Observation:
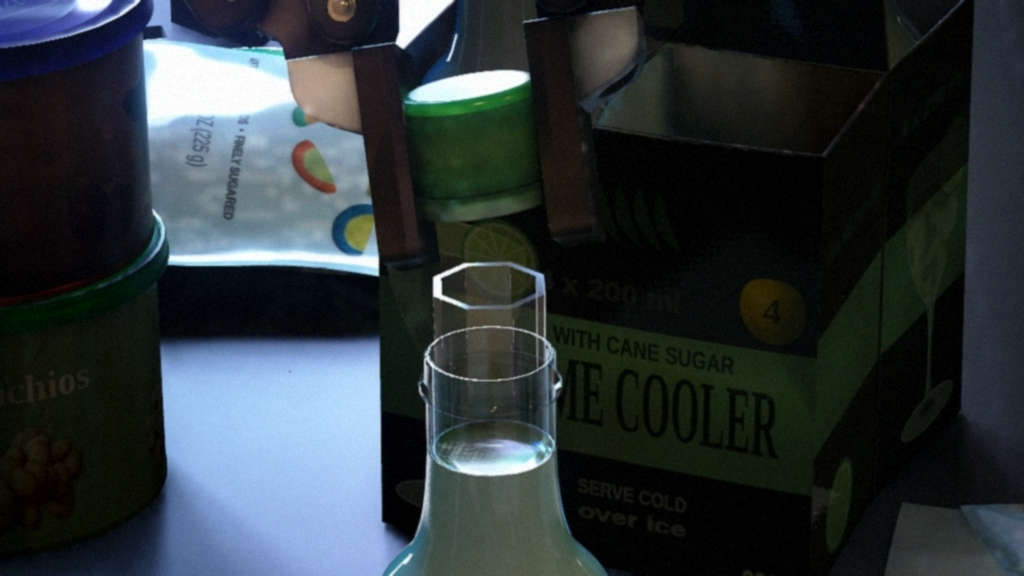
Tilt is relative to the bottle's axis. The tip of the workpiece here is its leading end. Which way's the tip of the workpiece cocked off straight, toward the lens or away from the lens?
Toward
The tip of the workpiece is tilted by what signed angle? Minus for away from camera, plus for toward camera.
+10°
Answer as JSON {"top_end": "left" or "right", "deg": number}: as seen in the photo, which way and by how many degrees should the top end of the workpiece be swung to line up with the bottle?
{"top_end": "right", "deg": 9}
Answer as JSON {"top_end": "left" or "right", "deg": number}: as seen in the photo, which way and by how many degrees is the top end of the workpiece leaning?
{"top_end": "left", "deg": 9}
